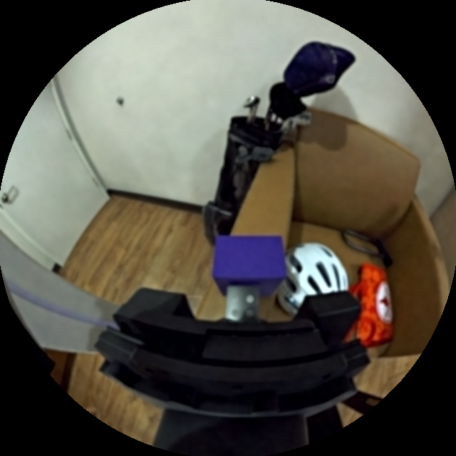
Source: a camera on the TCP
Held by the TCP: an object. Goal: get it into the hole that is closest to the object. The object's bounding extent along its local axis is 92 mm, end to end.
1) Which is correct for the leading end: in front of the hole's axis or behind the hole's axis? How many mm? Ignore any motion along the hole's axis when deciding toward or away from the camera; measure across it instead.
Can't tell exactly from this view: somewhere between 3.0 mm in front and 13.0 mm behind. A closer look or another angle would help.
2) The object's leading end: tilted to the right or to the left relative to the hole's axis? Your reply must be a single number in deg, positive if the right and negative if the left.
0.2
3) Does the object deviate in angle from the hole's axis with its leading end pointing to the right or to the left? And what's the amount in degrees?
right, 0.2°
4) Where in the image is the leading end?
(243, 286)
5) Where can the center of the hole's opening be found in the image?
(244, 282)
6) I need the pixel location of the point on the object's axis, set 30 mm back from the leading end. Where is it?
(242, 314)
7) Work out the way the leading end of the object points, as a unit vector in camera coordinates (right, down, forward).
[0.06, -0.80, 0.59]
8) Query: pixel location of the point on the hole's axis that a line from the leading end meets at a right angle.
(244, 285)
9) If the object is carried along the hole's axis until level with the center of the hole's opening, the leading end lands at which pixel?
(243, 283)
